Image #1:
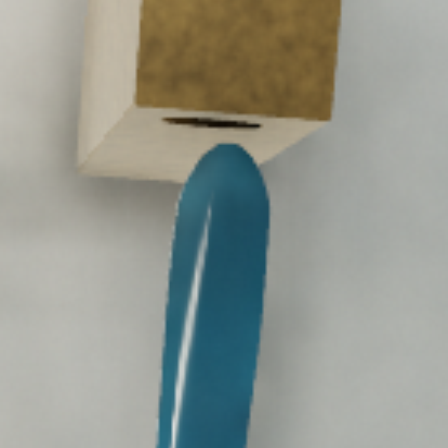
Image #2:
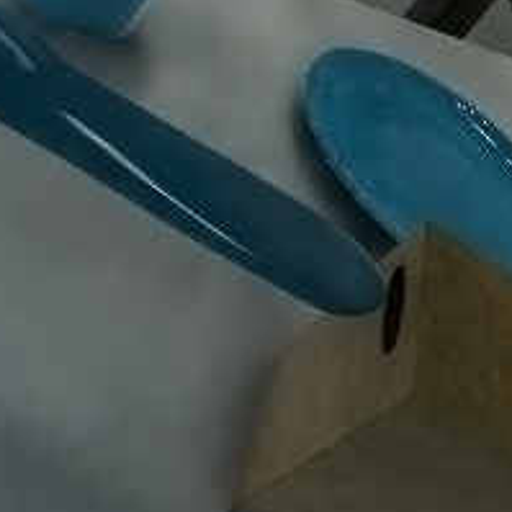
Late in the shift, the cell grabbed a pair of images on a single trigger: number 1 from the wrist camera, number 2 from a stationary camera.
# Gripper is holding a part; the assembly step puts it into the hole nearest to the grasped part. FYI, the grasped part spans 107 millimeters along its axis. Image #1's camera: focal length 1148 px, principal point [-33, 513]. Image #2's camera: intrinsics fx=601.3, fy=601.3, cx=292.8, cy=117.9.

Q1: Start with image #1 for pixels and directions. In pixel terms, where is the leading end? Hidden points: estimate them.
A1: [228, 144]

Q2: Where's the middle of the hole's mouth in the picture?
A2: [211, 123]

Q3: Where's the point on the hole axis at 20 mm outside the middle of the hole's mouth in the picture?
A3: [200, 273]

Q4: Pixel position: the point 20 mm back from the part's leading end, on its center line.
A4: [216, 296]

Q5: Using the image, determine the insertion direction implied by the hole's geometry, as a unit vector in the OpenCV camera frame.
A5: [0.06, -0.99, -0.09]

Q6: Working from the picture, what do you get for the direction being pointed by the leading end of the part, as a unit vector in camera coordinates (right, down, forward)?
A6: [0.07, -0.99, -0.09]

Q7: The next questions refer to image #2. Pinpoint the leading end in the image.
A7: [382, 297]

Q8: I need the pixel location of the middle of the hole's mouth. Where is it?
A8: [394, 306]

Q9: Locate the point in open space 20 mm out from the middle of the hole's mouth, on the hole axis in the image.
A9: [261, 229]

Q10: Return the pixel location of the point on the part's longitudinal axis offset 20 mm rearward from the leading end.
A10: [243, 215]

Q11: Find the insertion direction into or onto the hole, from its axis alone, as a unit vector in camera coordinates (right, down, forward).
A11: [0.85, 0.52, 0.12]

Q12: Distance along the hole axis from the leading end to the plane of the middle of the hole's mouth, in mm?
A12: 3 mm

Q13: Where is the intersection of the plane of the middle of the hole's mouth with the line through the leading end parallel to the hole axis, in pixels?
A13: [404, 310]

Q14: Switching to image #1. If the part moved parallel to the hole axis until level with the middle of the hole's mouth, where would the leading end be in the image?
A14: [230, 120]

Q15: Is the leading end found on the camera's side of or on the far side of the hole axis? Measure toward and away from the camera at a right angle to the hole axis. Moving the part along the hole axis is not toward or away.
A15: camera's side

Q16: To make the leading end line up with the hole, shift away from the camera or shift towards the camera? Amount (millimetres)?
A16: 2 mm away

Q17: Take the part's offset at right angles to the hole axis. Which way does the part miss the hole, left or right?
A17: right

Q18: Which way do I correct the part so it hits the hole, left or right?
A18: left

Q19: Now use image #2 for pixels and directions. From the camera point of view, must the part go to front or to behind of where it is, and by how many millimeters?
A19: To behind, 3 mm

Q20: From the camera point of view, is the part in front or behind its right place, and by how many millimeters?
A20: In front, 3 mm
